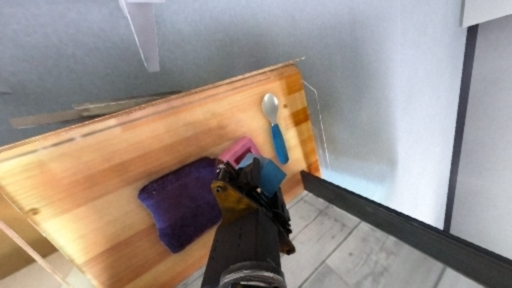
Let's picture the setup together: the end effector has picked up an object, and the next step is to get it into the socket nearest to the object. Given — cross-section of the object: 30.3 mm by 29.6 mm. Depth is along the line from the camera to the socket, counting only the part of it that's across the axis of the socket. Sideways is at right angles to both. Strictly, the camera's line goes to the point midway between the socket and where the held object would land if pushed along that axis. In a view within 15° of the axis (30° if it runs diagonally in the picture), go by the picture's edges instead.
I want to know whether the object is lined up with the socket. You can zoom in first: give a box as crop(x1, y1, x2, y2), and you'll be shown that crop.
crop(190, 130, 290, 230)
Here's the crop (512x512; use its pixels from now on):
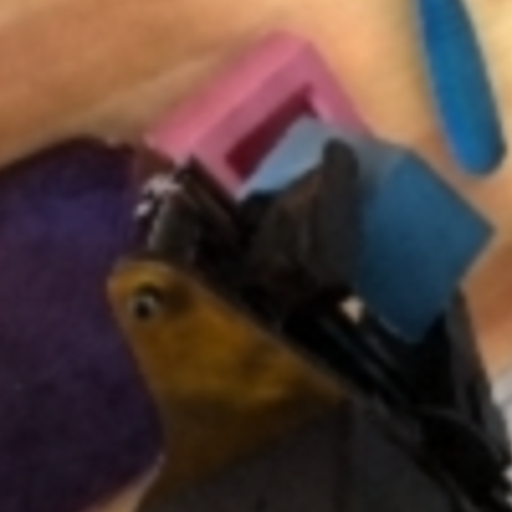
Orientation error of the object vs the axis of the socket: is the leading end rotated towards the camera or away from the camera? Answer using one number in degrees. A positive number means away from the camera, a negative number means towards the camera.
+7
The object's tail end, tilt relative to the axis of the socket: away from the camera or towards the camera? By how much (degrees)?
towards, 7°
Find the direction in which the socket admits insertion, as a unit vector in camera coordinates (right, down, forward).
[-0.49, -0.15, 0.86]
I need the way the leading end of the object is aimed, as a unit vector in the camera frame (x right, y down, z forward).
[-0.40, -0.07, 0.91]
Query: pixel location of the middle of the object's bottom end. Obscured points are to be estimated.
(305, 189)
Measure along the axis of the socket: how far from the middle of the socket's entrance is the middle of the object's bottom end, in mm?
Can't tell exactly from this far: probably 7 to 32 mm. A closer look would settle it.
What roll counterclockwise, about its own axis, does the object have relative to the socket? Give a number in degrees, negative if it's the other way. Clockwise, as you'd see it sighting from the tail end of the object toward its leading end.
+10
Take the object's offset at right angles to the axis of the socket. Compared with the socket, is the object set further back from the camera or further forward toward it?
Further forward
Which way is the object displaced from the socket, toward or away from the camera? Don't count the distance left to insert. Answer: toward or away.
toward
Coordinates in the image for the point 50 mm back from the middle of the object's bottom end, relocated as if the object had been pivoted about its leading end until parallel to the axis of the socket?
(409, 253)
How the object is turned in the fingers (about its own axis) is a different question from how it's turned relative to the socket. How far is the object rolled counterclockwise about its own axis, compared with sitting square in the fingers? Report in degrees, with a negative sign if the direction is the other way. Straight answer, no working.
+6
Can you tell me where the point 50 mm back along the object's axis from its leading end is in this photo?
(391, 236)
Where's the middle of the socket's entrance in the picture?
(295, 158)
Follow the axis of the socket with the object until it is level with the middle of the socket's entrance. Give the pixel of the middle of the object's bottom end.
(271, 168)
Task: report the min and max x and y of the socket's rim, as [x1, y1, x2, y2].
[221, 80, 363, 235]
